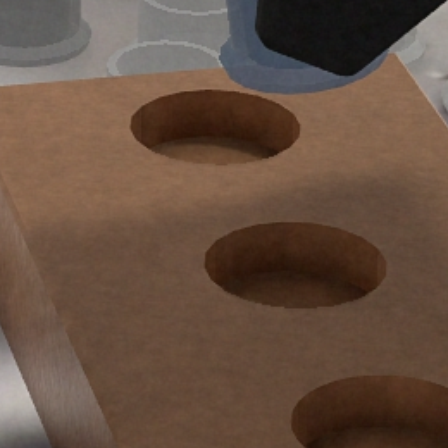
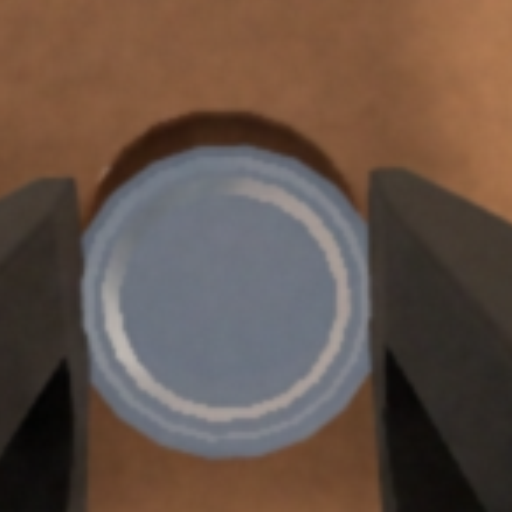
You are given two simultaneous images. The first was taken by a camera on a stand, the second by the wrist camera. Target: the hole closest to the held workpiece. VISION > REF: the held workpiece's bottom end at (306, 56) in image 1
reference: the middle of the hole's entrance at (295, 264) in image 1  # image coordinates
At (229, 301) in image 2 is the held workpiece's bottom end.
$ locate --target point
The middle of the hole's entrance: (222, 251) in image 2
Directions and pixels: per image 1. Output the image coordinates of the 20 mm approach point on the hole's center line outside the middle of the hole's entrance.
(301, 132)
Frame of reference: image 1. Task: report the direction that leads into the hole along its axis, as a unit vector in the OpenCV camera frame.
[-0.04, 0.87, 0.49]
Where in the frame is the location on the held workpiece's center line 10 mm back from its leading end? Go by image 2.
(227, 299)
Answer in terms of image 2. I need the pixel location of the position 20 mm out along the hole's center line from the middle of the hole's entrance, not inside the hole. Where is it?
(212, 277)
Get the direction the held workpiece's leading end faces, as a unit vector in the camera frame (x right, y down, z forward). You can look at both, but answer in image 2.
[-0.10, 0.03, 0.99]
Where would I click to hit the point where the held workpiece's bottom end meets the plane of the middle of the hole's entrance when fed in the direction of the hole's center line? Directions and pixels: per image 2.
(240, 259)
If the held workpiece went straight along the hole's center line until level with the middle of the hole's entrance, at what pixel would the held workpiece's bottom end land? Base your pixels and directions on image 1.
(297, 258)
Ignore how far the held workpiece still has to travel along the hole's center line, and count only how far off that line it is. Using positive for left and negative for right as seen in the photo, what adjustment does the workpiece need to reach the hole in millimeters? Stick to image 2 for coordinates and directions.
+1.6 mm
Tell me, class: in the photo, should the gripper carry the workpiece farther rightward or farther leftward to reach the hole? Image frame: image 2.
It should carry it farther leftward.
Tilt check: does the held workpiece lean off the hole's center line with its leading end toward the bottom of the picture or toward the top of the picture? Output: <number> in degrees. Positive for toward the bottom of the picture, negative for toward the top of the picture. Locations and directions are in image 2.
8
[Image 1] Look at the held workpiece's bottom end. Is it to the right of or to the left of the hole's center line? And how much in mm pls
right, 0.2 mm
